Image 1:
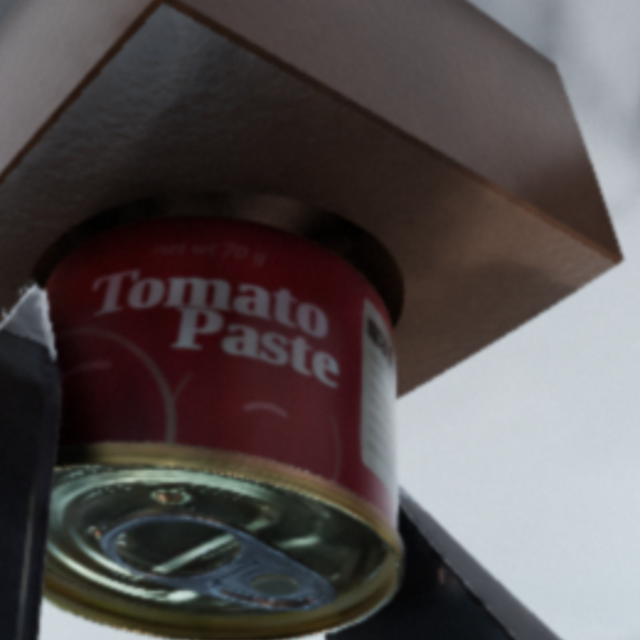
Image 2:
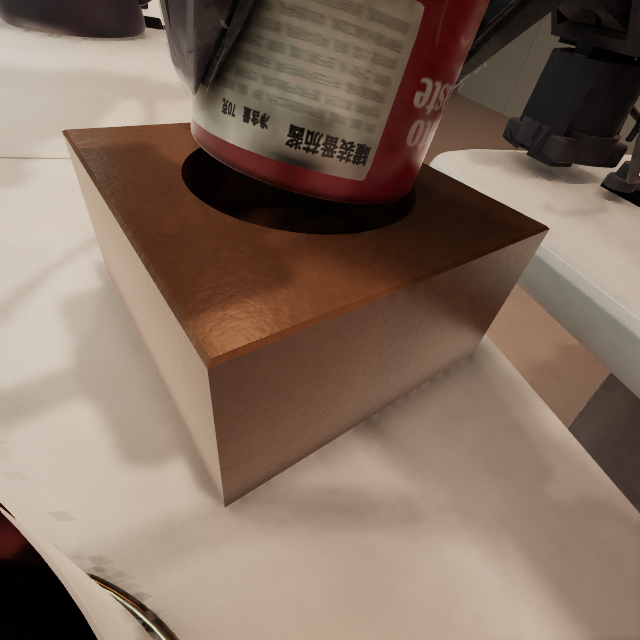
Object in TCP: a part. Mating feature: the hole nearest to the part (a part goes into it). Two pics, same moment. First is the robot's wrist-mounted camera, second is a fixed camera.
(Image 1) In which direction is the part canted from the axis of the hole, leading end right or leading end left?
Right
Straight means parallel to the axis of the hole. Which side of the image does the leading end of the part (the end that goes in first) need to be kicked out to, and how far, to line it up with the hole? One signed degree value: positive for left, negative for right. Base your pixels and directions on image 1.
6°
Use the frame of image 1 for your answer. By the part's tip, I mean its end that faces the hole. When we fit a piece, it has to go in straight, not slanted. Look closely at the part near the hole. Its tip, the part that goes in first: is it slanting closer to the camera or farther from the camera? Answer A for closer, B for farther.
B
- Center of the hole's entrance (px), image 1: (216,312)
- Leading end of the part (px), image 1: (215,334)
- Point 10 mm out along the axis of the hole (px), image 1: (216,369)
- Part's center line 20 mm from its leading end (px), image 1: (200,448)
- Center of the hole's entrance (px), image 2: (303,174)
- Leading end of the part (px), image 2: (305,157)
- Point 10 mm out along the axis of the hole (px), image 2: (307,130)
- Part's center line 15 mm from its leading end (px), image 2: (321,85)
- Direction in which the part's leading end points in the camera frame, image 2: [-0.25, 0.75, 0.60]
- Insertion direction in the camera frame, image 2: [-0.13, 0.73, 0.68]
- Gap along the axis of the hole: 4.0 mm
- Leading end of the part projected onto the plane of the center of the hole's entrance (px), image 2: (304,174)
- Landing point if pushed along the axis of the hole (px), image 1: (215,311)
